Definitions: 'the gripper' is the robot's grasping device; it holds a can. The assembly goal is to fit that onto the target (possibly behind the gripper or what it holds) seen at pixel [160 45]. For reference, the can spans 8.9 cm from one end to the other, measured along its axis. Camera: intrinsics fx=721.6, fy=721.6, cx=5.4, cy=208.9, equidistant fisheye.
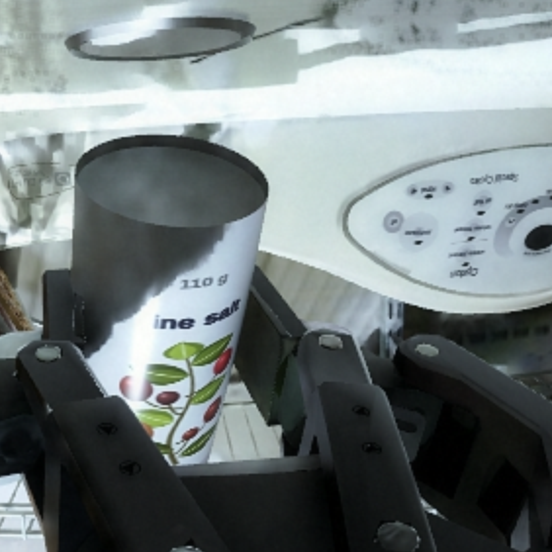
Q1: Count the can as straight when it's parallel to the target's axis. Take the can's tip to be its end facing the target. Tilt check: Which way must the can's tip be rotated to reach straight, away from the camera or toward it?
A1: The tip must be rotated 27° away from the camera.
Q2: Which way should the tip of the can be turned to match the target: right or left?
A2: Left
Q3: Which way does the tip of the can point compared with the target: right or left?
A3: Right
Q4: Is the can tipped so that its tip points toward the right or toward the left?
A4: Its tip points toward the right.
